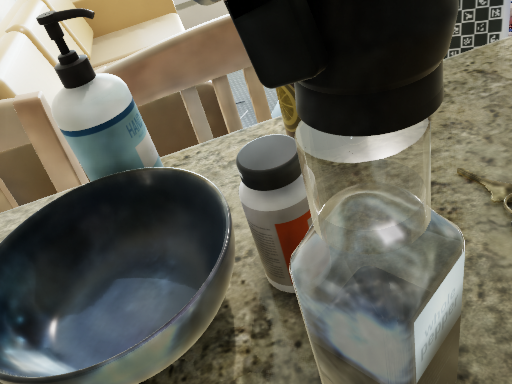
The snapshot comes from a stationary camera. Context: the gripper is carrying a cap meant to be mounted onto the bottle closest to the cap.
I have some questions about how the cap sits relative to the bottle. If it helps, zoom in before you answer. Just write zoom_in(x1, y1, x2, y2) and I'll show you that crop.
zoom_in(212, 0, 512, 300)
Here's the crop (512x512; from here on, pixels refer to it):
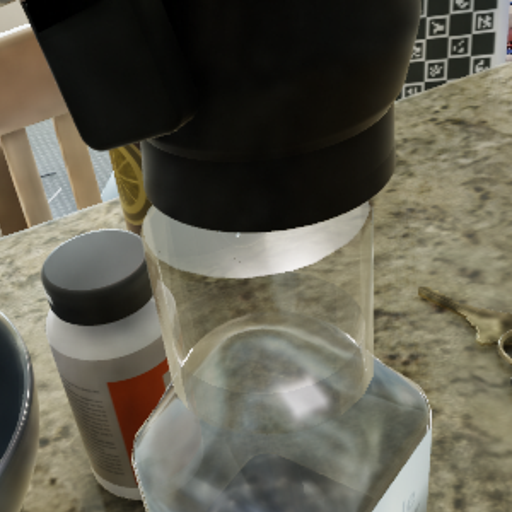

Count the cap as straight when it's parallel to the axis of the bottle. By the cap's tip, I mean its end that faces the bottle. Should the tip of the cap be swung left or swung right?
It should be swung right.

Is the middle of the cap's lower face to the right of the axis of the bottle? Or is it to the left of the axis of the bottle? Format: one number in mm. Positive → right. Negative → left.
3

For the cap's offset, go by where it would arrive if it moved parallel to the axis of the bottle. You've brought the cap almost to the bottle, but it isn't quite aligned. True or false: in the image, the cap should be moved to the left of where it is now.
True

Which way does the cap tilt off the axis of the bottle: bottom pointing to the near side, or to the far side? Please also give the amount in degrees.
1° to the near side

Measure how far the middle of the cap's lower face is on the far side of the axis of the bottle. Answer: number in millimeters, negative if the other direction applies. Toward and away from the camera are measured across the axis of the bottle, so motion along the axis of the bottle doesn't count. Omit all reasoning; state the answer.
8

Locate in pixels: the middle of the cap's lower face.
(264,167)

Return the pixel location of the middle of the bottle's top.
(251,211)

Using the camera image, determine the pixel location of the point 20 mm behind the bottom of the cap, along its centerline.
(258,67)

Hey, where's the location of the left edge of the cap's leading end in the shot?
(143,181)

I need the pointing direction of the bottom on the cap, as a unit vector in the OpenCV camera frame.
[0.20, 0.77, 0.61]

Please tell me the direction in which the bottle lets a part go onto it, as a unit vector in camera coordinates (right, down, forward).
[0.23, 0.76, 0.61]

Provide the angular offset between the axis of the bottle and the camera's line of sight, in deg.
58

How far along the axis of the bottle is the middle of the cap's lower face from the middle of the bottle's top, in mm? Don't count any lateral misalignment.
5 mm

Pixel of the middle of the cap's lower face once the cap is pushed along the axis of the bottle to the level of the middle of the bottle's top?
(266,188)

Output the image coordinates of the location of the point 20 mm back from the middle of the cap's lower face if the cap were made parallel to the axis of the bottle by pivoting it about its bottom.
(254,68)
